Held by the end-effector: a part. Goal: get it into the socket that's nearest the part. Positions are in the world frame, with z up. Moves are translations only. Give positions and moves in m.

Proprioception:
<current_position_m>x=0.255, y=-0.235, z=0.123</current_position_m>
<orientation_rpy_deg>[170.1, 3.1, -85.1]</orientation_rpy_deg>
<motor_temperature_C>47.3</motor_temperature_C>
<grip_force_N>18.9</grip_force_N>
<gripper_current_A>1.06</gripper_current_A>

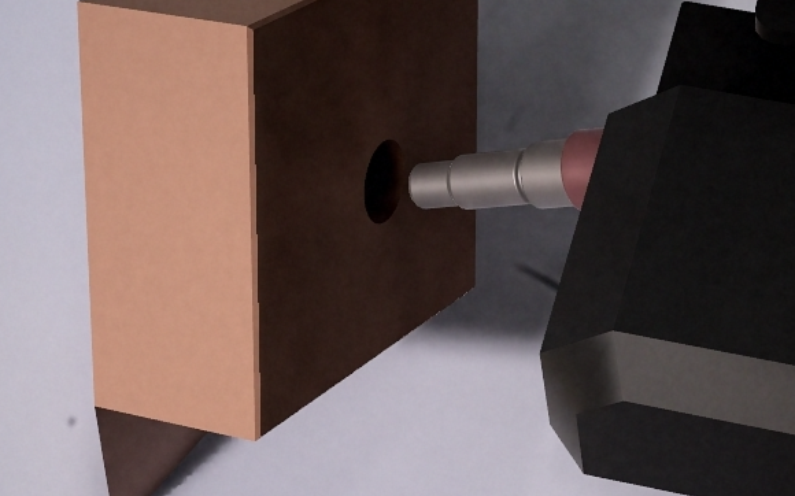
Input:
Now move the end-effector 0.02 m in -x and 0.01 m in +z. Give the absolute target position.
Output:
x=0.235, y=-0.235, z=0.133
